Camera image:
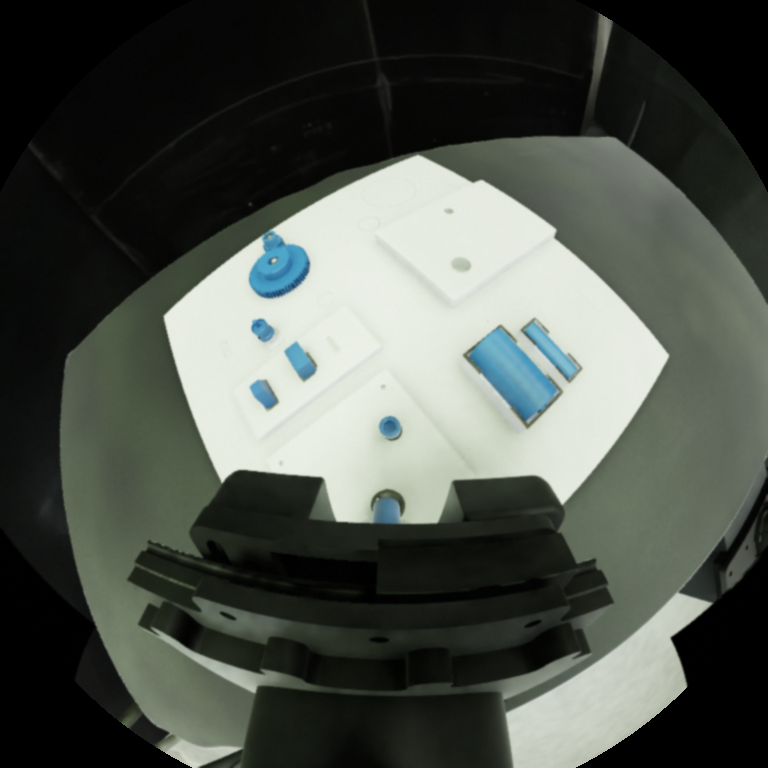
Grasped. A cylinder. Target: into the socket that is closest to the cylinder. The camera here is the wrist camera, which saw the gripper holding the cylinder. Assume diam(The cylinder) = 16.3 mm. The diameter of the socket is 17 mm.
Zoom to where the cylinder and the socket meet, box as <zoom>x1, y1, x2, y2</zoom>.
<zoom>330, 470, 430, 570</zoom>
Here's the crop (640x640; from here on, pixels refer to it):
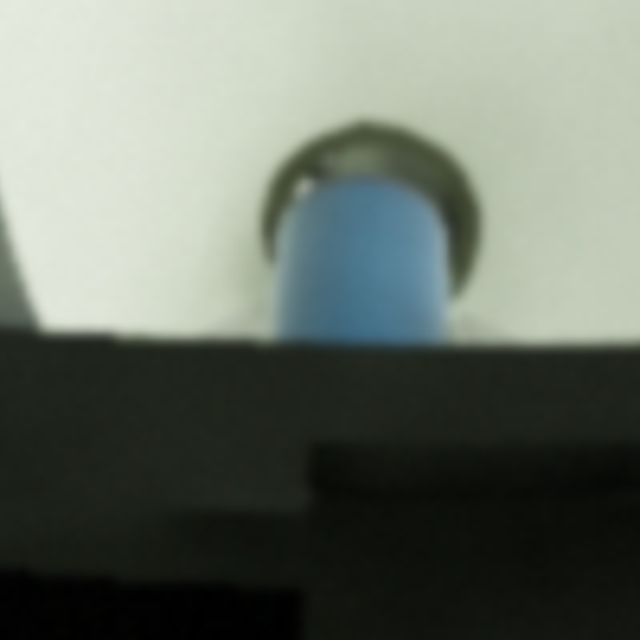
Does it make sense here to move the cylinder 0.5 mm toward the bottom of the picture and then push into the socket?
Not yet. That move goes the wrong way. Tilt the cylinder's rear end 5.0° to the left and 27.8° toward the top of the picture, pivoting on its leading end. Shift the cylinder 0.5 mm toward the top of the picture. Then guide it straight in.
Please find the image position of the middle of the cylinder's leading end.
[361, 241]
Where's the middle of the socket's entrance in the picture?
[372, 229]
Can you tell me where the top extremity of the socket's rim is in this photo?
[372, 145]
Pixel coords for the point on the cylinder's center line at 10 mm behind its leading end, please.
[360, 298]
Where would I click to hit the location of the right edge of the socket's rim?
[458, 229]
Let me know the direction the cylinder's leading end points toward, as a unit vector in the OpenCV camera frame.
[0.02, -0.16, 0.99]
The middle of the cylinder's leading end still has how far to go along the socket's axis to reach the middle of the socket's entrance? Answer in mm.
Can't tell exactly from nearly end-on: probably 0 to 13 mm. A side view would settle it.
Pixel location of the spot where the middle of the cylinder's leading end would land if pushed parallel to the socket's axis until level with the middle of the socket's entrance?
[370, 234]
